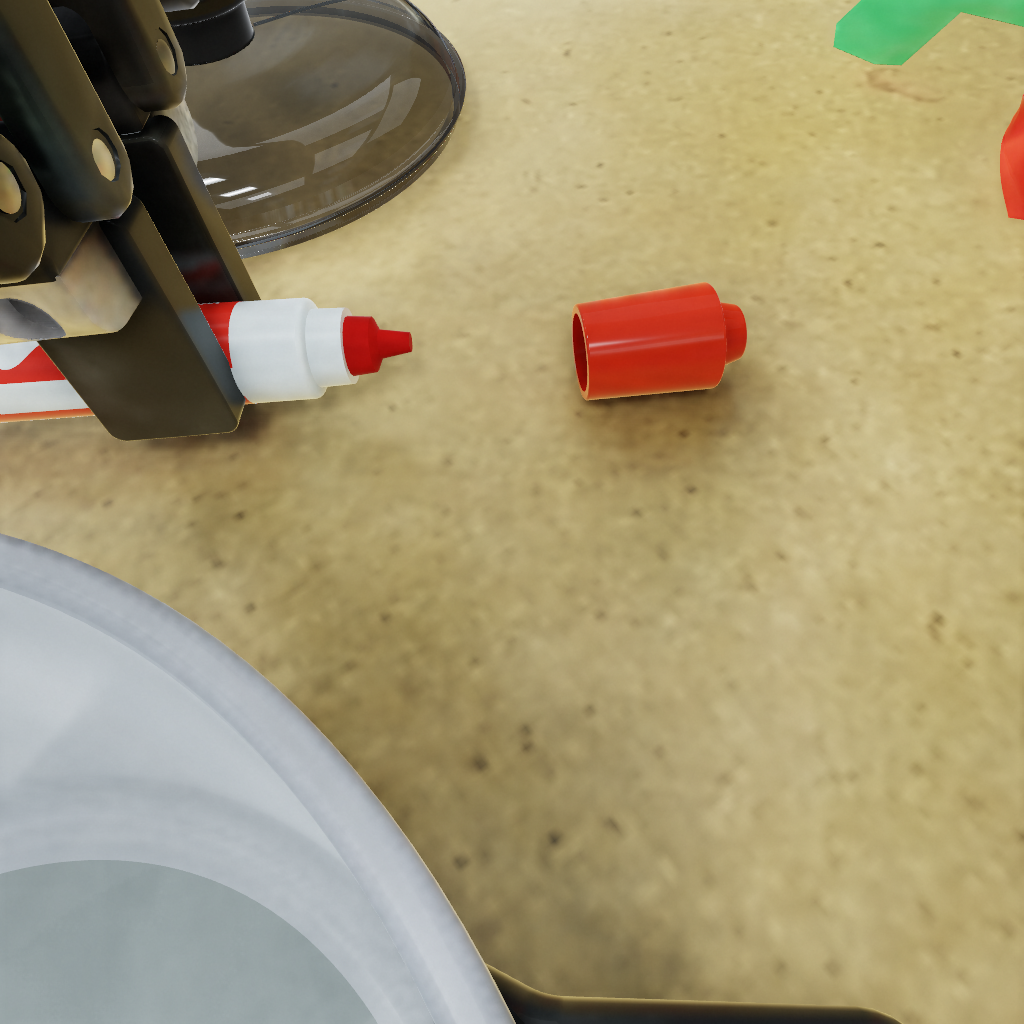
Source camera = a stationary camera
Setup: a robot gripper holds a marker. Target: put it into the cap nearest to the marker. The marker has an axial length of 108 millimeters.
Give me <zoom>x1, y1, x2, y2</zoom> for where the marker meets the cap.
<zoom>110, 20, 660, 570</zoom>
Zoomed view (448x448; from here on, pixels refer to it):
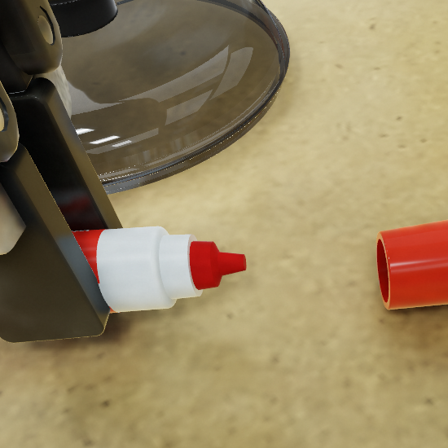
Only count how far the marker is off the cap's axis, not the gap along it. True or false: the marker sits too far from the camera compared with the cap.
False
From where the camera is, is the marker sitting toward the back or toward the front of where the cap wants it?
front
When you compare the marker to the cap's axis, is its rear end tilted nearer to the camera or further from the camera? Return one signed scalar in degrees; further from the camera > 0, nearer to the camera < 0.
6
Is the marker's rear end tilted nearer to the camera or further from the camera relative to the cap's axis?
further
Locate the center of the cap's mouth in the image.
[382, 271]
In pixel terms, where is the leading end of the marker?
[244, 262]
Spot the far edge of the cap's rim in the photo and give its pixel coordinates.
[378, 271]
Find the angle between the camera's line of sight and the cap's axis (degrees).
81
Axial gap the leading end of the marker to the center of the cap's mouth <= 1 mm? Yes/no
no
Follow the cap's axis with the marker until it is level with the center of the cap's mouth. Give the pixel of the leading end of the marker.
[382, 244]
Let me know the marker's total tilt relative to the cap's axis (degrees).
7
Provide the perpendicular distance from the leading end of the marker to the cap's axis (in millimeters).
6.6
